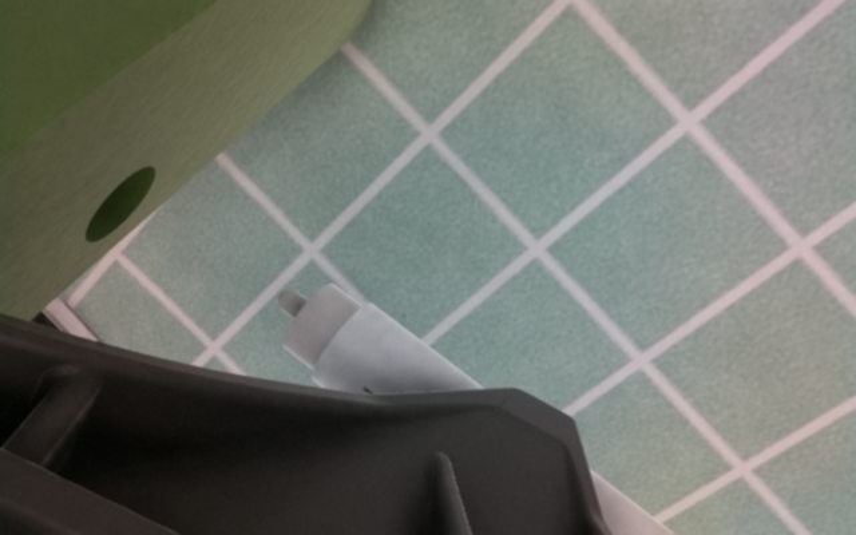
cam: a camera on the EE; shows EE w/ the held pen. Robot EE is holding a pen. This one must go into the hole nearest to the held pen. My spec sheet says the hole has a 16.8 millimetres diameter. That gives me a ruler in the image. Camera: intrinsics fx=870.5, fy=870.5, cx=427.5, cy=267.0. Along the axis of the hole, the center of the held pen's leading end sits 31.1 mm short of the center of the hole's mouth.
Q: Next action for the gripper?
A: Tilt the pen's tail end 11° away from the viewer, pivoting on its leading end. Shift the pen 5.1 mm toward the bottom of the picture and 5.9 mm away from the viewer. Then push it straight in.
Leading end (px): [280, 293]
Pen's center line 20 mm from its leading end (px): [375, 366]
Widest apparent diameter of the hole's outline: 99 px
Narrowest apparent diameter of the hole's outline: 29 px
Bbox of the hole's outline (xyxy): [85, 166, 155, 242]
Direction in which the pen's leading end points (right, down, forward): [-0.79, -0.58, 0.17]
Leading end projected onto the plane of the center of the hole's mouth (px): [133, 174]
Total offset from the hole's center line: 7.8 mm
